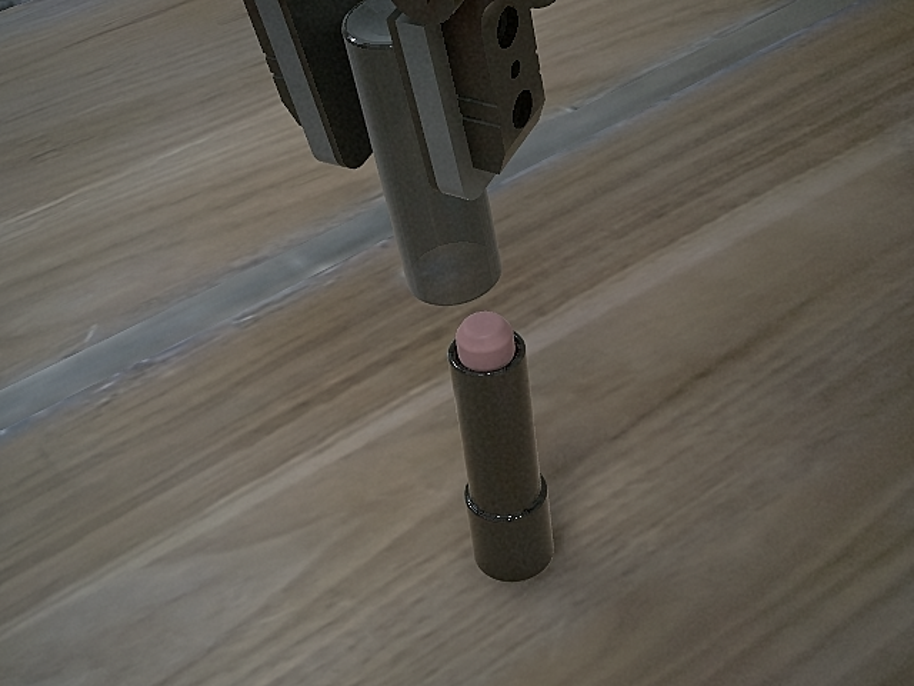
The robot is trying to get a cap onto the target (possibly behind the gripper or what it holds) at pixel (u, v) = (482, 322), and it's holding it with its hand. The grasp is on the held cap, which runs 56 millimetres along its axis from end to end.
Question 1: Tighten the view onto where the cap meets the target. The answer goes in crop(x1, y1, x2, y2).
crop(360, 180, 590, 410)
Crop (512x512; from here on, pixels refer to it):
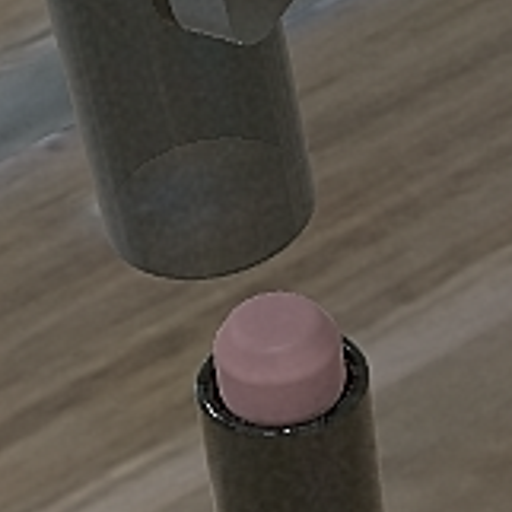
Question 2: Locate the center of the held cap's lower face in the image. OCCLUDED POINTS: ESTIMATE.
[210, 206]
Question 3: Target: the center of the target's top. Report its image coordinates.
[273, 317]
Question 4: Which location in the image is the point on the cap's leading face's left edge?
[104, 226]
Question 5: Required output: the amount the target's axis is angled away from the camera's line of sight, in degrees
52
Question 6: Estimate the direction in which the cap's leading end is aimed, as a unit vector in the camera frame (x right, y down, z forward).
[0.17, 0.70, 0.69]
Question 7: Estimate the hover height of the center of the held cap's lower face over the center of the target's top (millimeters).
13.8
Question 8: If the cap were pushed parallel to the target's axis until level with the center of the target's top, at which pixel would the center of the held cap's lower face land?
[228, 330]
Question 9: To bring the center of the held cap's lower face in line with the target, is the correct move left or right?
right
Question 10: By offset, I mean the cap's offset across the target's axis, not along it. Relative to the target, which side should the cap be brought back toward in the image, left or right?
Right
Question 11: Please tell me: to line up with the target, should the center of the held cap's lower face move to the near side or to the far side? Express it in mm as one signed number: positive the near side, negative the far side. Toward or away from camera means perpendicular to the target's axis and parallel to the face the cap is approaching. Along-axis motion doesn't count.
-0.9
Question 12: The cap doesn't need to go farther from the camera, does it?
Yes, it does.
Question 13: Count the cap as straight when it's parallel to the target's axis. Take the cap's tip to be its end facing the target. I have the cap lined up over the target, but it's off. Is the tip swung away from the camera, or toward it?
Away from the camera.
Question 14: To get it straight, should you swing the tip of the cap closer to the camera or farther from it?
closer
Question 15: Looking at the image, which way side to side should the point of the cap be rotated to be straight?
Left
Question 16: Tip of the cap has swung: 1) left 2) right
2
